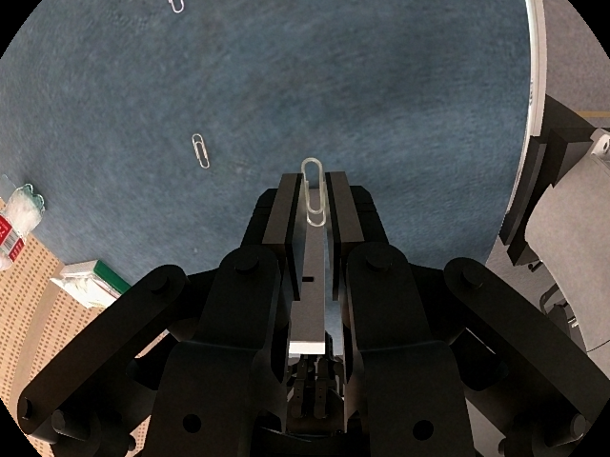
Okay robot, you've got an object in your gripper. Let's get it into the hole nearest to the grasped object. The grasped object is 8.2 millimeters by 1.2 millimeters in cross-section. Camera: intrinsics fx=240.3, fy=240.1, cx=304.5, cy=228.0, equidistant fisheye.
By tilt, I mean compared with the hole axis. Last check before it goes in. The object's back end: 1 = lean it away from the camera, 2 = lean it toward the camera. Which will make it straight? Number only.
2
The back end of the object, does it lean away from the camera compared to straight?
Yes
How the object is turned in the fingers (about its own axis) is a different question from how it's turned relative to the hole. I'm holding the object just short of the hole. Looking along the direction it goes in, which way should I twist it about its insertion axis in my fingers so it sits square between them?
Counterclockwise
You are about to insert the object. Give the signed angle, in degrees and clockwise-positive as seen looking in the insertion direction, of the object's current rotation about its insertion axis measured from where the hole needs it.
+10°
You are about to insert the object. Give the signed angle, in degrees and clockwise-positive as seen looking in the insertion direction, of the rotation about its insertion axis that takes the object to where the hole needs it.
-10°
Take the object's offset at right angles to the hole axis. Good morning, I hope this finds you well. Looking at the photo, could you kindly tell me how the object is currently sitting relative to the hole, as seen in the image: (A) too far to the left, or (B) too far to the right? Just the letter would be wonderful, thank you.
B
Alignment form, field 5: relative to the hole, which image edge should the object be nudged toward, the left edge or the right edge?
Left edge
